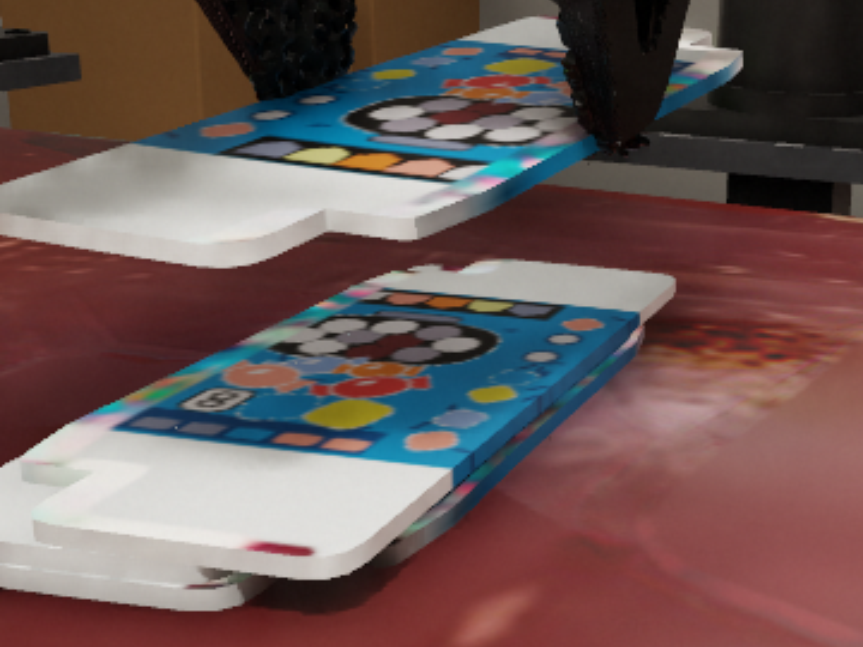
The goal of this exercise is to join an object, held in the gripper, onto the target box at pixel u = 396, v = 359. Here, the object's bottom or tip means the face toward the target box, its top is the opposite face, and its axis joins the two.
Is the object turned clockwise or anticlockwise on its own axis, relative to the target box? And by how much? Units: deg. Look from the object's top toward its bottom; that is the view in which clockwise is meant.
9° clockwise

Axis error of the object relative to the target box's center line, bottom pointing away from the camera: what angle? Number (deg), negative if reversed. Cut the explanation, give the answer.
6

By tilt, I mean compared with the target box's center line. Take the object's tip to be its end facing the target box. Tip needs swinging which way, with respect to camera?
Toward the camera.

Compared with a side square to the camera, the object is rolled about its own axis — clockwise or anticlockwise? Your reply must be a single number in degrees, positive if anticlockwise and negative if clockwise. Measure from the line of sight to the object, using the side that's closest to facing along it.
-36

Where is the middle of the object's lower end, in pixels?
(468, 117)

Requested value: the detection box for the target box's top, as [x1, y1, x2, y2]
[19, 261, 671, 556]

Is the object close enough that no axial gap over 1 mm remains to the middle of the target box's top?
no

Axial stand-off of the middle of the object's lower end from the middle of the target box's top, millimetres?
42.7 mm

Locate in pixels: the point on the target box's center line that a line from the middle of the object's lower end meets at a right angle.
(391, 115)

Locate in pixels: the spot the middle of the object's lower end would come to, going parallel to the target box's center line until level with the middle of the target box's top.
(471, 359)
